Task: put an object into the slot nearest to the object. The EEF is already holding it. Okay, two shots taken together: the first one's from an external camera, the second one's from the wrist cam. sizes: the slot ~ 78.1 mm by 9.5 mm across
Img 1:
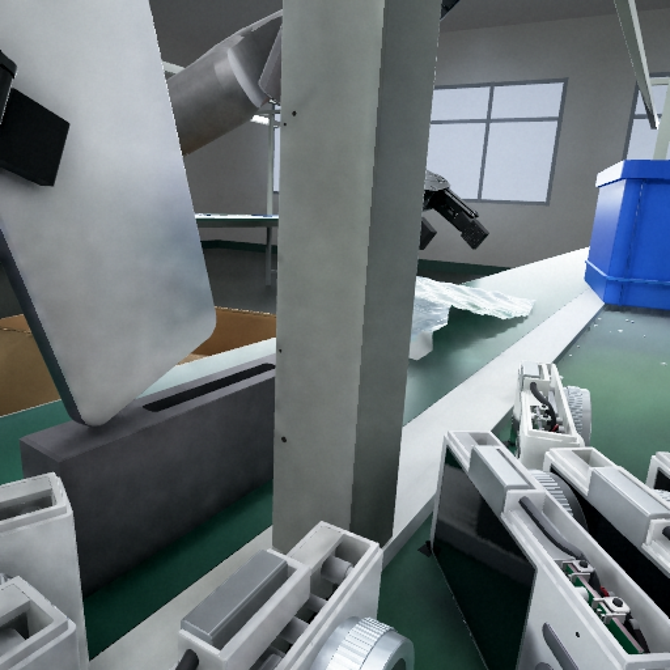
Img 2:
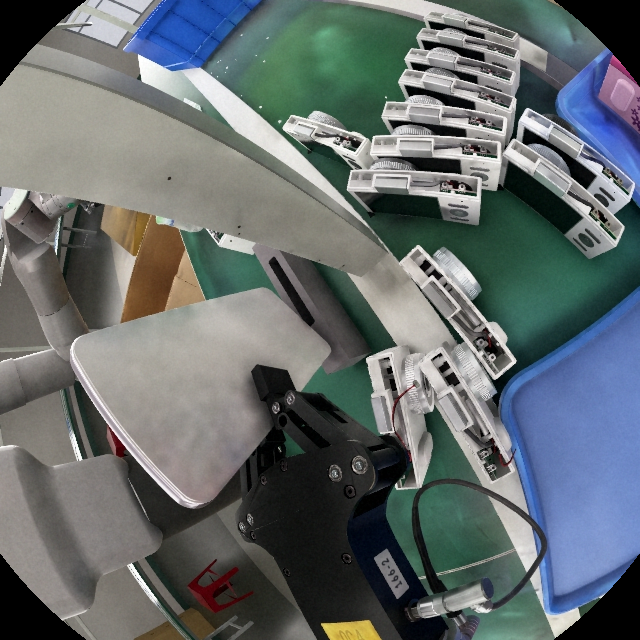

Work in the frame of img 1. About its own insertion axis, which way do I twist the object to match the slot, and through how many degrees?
Clockwise, through 8.6 degrees.

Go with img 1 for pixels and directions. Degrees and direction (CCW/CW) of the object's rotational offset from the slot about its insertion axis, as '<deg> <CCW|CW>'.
8.6 CCW

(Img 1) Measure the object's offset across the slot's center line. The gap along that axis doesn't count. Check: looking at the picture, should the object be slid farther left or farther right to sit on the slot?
Farther right

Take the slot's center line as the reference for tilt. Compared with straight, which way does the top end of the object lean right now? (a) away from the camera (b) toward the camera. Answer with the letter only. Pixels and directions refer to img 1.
b

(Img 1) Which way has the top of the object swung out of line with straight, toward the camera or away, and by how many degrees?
Toward the camera, 14.1°

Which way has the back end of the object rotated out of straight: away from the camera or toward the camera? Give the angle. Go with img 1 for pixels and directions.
Toward the camera, 14.1°

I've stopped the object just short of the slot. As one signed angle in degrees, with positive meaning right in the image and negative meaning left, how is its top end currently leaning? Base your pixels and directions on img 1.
-11.1°

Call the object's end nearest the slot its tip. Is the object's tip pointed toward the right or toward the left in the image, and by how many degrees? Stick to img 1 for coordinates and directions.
Toward the right, 11.1°

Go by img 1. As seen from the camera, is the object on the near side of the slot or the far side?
near
